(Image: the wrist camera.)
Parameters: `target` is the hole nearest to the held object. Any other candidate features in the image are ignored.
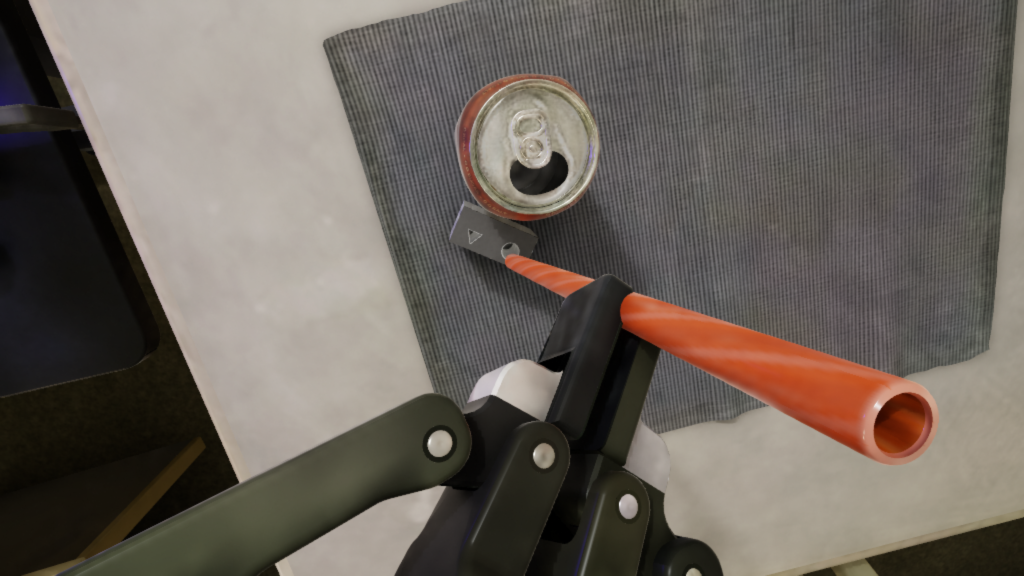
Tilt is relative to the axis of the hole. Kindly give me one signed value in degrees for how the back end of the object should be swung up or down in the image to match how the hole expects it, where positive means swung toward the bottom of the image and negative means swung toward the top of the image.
+7.7°

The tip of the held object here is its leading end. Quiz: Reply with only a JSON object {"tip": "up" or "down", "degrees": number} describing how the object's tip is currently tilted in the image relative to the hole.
{"tip": "down", "degrees": 7.7}

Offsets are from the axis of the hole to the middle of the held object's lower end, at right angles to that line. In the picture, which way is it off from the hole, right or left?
left

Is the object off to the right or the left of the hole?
It's off to the left.

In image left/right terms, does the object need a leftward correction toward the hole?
No

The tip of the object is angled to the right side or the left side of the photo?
It is angled to the left side.

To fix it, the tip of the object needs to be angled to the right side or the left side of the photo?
It needs to be angled to the right side.

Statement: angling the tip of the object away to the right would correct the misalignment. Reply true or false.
true
